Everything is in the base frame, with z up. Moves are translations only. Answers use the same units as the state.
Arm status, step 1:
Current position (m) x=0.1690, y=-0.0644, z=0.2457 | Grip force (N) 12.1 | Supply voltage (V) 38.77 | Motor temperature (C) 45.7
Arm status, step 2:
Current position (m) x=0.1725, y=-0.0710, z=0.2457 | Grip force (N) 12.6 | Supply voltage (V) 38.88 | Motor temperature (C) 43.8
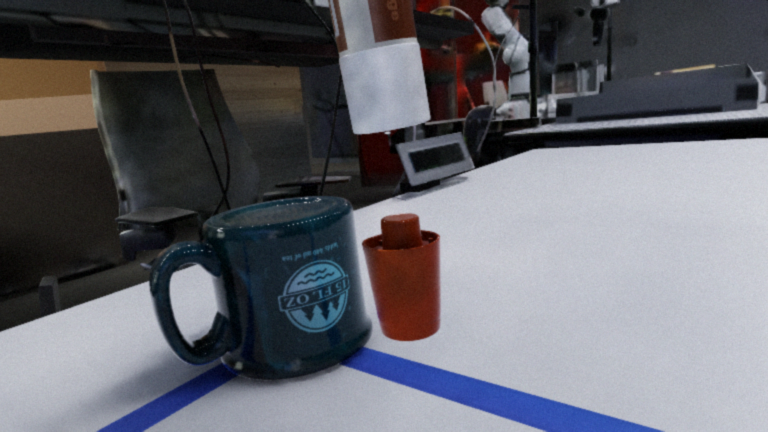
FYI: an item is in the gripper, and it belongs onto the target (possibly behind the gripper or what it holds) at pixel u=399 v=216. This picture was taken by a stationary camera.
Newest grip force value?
12.6 N

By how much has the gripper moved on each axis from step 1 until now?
x=0.0035, y=-0.0066, z=0.0000
